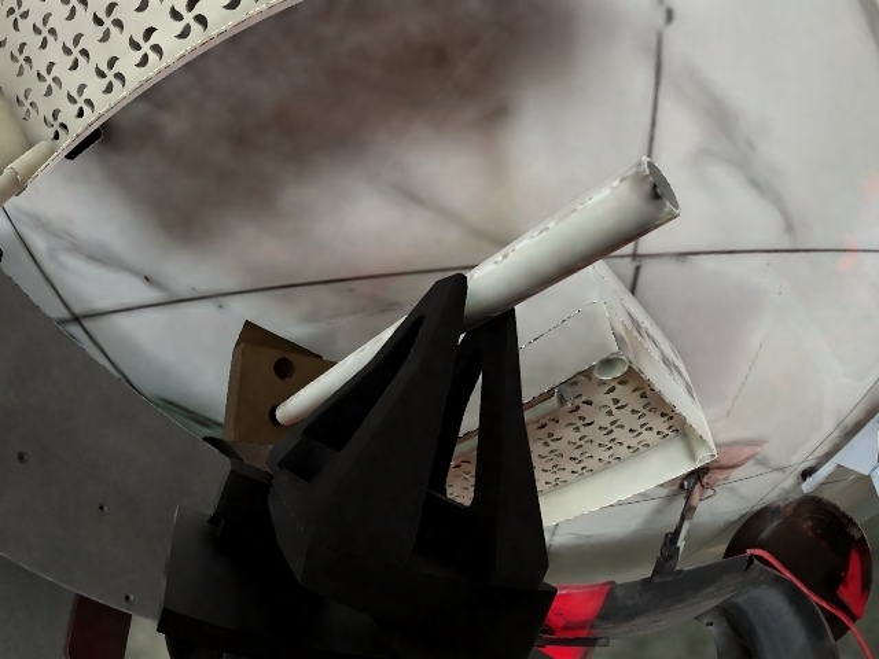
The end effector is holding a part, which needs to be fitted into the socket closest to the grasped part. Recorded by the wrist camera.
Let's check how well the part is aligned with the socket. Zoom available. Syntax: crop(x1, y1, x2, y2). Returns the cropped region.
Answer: crop(220, 340, 360, 480)
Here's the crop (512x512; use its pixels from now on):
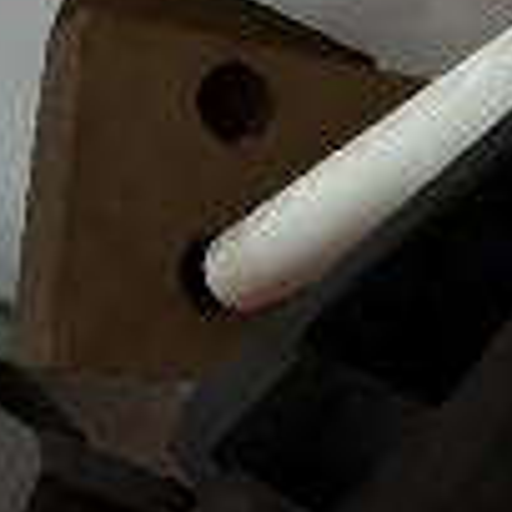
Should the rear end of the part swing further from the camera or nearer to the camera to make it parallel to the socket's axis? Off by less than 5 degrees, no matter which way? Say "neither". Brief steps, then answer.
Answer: Leading end at (243, 270)
50 mm back along its center line: (332, 215)
If it were straight, that would be at (351, 259)
The difference has a component of 13.0 px nearer to the camera
At about 5.82 px/mm, that's 13.0 / 5.82 = 2.2 mm
Its rear end leans asin(2.2 / 50) = 3° that way, so its leading end points further from the camera
Final answer: neither
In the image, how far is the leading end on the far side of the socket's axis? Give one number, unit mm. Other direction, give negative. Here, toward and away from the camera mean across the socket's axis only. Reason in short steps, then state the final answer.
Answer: Leading end at (243, 270), socket at (218, 274)
Gap along the axis ≈ 15.4 mm
Pushed straight in, it lands at (216, 273)
Its miss has a component of 2.3 px nearer to the camera
Scale that way ≈ 4.81 px/mm
Offset = 2.3 / 4.81 = 0.5 mm
Final answer: -0.5
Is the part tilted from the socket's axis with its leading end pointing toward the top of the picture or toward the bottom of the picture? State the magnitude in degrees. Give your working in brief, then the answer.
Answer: Leading end at (243, 270)
50 mm back along its center line: (332, 215)
If it were straight, that would be at (351, 259)
The difference has a component of 45.4 px toward the top of the picture
At about 6.44 px/mm, that's 45.4 / 6.44 = 7.0 mm
Its rear end leans asin(7.0 / 50) = 8° that way, so its leading end points toward the bottom of the picture
Final answer: 8 degrees down
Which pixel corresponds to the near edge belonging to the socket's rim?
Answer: (179, 278)
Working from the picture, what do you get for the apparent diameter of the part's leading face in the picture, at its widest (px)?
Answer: 83
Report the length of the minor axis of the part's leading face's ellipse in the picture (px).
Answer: 75
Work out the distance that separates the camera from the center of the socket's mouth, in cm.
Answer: 30.7 cm
